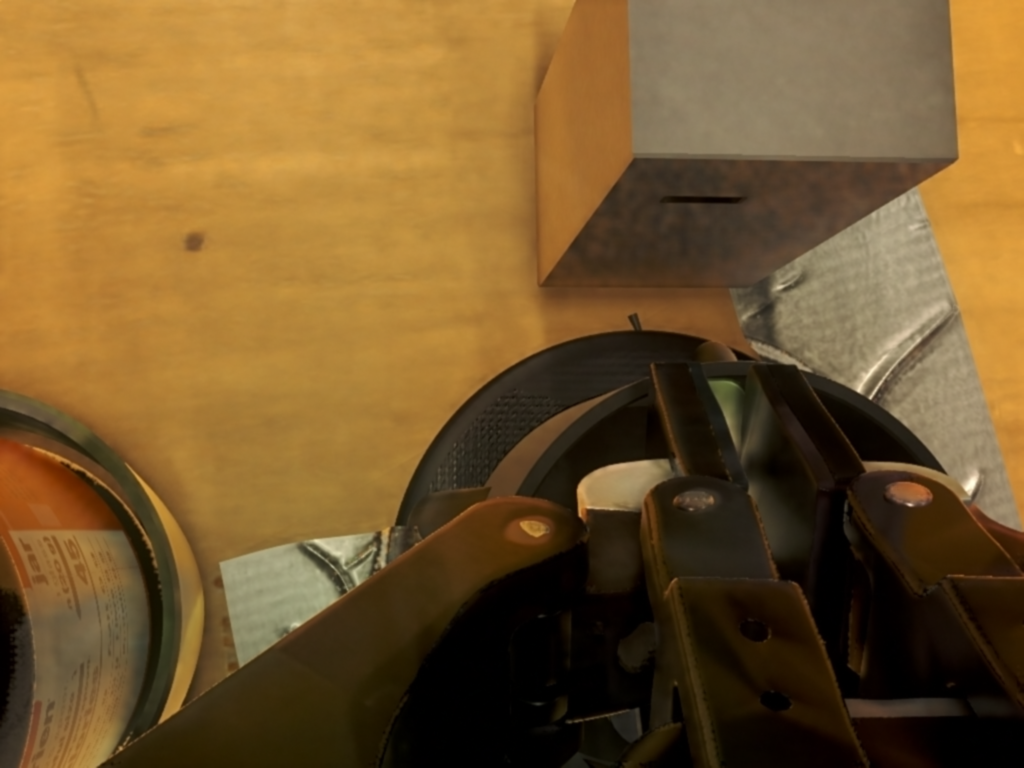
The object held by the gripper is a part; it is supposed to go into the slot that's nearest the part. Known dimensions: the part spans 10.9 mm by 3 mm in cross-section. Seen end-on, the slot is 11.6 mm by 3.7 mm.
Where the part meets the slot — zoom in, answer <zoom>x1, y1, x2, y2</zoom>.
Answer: <zoom>570, 100, 860, 390</zoom>
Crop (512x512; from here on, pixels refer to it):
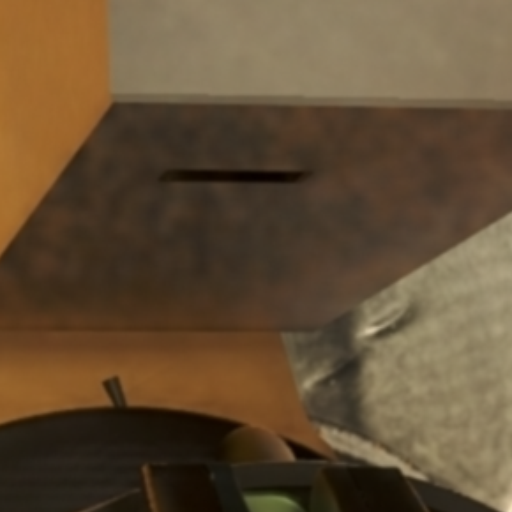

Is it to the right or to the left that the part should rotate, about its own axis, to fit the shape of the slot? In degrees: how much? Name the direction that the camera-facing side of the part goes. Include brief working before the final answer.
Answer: Across its leading end, its midline runs from [196, 493] to [308, 490]
Matched to the slot, that would run from [198, 492] to [305, 492]
So it's rolled about 14° to the left
Answer: right, 14 degrees

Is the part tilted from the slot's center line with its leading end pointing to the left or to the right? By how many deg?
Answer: 0 degrees

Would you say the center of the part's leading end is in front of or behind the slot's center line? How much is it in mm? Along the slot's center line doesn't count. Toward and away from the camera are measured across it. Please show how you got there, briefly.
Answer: Leading end at [252, 492], slot at [235, 176]
Gap along the axis ≈ 27.9 mm
Pushed straight in, it lands at [240, 165]
Its miss has a component of 10.3 px toward the viewer
Scale that way ≈ 3.01 px/mm
Offset = 10.3 / 3.01 = 3.4 mm
Answer: in front, 3.4 mm

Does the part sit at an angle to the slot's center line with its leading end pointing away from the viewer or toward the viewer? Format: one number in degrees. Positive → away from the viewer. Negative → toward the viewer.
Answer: 0

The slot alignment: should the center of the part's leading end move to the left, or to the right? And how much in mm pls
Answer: left, 0.5 mm

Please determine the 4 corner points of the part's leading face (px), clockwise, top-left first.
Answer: [196, 491], [309, 489], [307, 492], [196, 495]

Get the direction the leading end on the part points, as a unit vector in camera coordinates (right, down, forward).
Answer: [-0.01, -0.99, 0.10]

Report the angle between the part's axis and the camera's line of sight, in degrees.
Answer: 84 degrees

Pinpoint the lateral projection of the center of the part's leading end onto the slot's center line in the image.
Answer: [246, 496]
